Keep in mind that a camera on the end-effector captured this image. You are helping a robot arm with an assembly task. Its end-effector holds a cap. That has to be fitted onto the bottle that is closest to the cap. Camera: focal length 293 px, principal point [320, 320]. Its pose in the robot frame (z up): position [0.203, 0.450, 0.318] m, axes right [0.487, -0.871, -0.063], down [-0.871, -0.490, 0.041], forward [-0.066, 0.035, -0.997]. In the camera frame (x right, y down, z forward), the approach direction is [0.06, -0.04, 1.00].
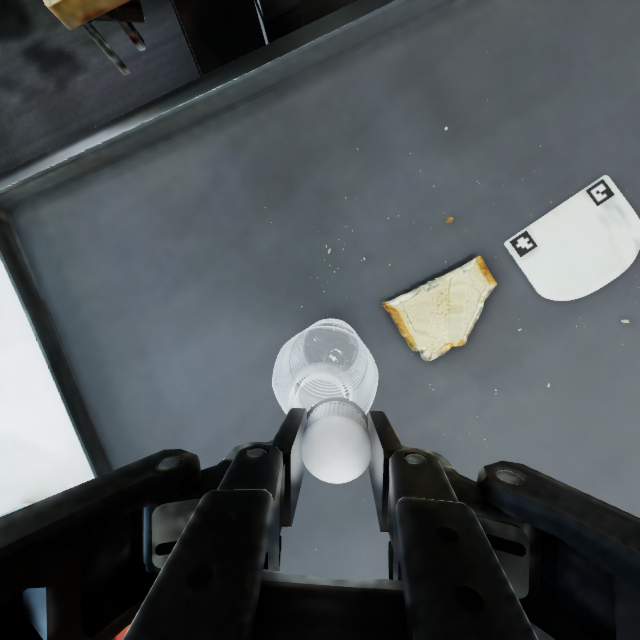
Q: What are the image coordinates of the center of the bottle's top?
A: [319, 405]
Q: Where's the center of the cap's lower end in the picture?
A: [336, 429]
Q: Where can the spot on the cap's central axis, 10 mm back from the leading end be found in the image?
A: [335, 441]
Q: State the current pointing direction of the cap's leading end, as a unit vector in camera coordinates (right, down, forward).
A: [0.06, -0.08, 0.99]
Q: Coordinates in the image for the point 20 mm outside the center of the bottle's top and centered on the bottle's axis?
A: [316, 424]
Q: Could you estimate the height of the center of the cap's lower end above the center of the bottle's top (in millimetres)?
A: 4.7 mm
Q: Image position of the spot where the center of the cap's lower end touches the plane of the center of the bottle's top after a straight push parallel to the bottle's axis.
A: [336, 424]
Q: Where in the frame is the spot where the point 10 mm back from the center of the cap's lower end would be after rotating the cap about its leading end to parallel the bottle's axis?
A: [335, 440]
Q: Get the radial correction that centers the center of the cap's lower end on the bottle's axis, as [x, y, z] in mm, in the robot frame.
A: [3.7, 10.0, 0.0]
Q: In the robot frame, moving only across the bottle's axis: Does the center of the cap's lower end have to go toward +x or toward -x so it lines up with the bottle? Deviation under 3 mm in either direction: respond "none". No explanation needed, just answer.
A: +x
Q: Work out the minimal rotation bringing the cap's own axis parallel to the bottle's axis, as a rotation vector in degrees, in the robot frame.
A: [-1, 2, 0]
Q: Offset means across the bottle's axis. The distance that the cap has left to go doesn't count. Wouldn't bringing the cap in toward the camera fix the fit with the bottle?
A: Yes
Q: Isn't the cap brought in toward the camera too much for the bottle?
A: No
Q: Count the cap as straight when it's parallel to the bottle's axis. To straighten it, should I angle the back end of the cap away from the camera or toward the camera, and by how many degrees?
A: Toward the camera, 2 degrees
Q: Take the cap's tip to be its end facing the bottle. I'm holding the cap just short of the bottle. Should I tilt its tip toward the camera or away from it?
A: Away from the camera.
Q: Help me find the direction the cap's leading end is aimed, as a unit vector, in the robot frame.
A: [0.03, 0.02, -1.00]
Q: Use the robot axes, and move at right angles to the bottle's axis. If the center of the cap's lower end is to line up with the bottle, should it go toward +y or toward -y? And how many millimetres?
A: +y, 10.0 mm
